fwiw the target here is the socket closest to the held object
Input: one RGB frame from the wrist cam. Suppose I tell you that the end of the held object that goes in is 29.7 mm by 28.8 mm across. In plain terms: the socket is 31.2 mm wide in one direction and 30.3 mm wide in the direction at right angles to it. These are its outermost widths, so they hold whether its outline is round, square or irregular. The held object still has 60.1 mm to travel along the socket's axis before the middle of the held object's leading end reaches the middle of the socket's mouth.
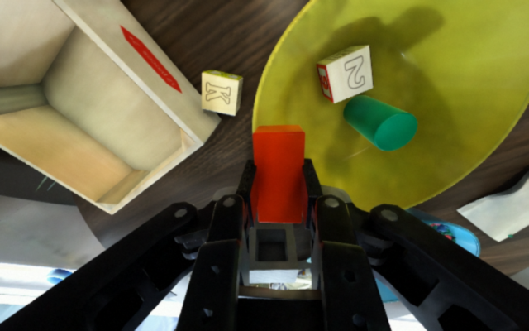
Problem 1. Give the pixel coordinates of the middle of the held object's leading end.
[279, 210]
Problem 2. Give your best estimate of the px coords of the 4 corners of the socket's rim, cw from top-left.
[256, 229], [285, 228], [288, 261], [255, 261]
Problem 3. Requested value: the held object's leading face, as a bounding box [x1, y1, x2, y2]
[257, 199, 302, 224]
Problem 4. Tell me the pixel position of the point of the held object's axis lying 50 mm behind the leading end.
[278, 143]
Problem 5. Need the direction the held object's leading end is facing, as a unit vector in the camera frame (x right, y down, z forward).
[0.04, 0.93, 0.35]
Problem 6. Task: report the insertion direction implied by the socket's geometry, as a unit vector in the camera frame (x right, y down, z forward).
[0.05, 0.72, 0.69]
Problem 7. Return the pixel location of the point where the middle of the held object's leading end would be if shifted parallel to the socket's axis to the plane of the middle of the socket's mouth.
[279, 244]
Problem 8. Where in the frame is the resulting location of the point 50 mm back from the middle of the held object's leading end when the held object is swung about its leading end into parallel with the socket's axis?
[280, 159]
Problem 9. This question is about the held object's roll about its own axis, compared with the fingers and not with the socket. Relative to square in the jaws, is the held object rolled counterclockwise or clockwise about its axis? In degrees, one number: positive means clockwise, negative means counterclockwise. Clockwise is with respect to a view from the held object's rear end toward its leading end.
0.8
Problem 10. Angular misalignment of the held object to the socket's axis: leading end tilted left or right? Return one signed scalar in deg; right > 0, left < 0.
0.4
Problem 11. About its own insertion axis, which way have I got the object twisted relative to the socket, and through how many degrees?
Clockwise, through 3.7 degrees.
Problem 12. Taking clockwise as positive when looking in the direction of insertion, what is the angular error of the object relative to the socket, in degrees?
3.7°
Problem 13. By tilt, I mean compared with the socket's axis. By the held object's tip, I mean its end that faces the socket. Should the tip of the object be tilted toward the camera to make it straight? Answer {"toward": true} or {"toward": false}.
{"toward": false}
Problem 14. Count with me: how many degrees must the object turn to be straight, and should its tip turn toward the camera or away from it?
23.0 degrees, away from the camera.
